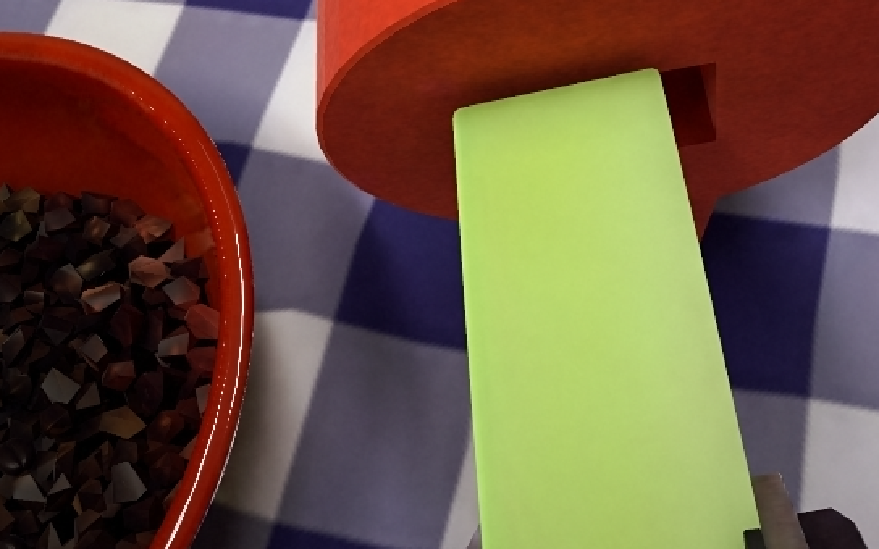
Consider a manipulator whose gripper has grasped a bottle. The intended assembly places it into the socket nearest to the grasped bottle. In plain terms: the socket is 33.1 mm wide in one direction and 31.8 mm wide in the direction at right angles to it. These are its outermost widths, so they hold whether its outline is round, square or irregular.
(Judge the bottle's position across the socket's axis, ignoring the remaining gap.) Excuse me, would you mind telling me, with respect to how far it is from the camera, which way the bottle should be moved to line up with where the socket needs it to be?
Farther from the camera
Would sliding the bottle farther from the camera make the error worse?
No
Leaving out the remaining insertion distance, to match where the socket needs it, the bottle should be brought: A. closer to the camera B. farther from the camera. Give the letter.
B
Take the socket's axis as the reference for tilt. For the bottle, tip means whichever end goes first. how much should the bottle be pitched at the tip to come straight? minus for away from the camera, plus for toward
+5°
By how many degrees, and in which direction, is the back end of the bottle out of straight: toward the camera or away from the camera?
5°, toward the camera
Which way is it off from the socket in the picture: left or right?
Left
